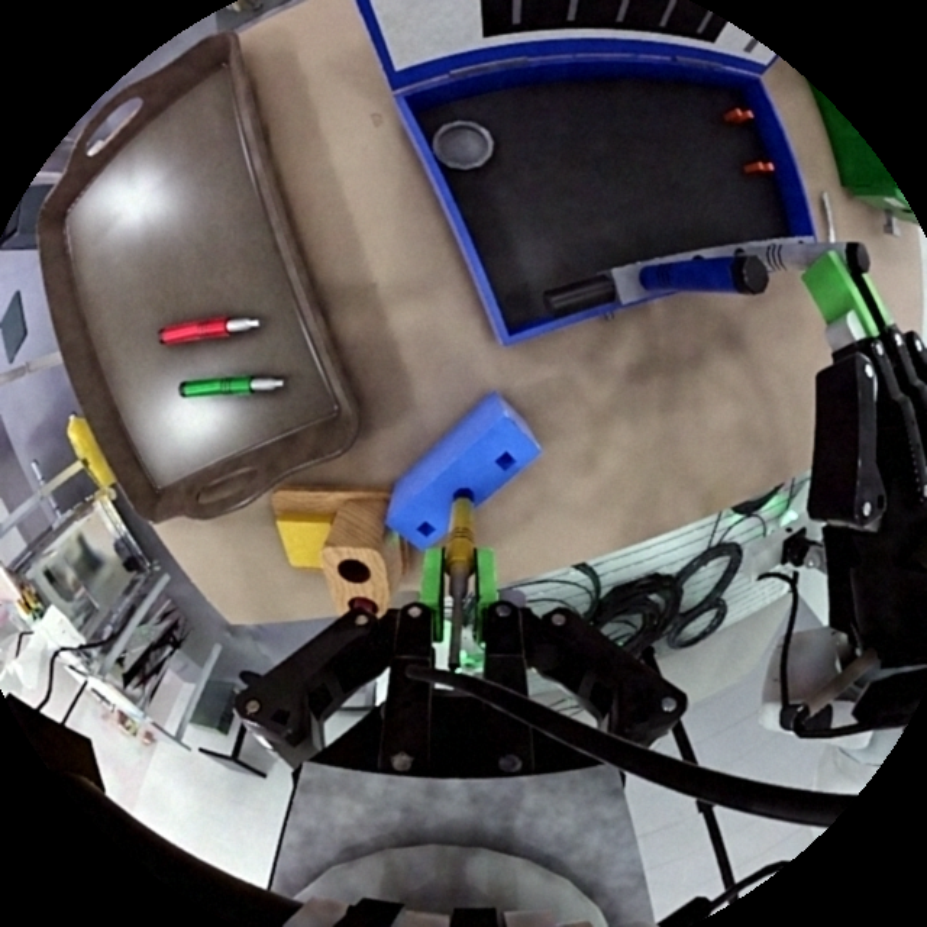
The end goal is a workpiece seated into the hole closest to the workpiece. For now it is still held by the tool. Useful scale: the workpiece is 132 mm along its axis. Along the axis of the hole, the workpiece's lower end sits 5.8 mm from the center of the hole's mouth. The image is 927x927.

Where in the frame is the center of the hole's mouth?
[463, 497]
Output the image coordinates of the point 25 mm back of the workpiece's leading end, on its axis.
[462, 519]
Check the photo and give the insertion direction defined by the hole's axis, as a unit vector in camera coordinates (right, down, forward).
[-0.03, -0.45, 0.89]
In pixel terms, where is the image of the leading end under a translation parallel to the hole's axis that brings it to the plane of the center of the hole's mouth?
[463, 497]
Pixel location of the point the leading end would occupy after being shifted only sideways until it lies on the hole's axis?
[464, 502]
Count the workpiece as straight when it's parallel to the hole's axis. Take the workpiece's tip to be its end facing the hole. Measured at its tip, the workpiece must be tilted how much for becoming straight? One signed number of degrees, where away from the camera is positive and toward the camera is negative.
-10°
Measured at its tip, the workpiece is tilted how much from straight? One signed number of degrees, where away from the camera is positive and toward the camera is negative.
+10°
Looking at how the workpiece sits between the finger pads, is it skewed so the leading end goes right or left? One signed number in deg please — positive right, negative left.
1
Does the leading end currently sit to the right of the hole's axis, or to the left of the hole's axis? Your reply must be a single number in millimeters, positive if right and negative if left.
-0.5
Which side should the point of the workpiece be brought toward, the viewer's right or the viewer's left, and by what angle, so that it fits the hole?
The viewer's left, 3°
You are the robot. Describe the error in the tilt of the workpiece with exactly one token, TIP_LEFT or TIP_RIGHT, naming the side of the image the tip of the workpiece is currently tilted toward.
TIP_RIGHT
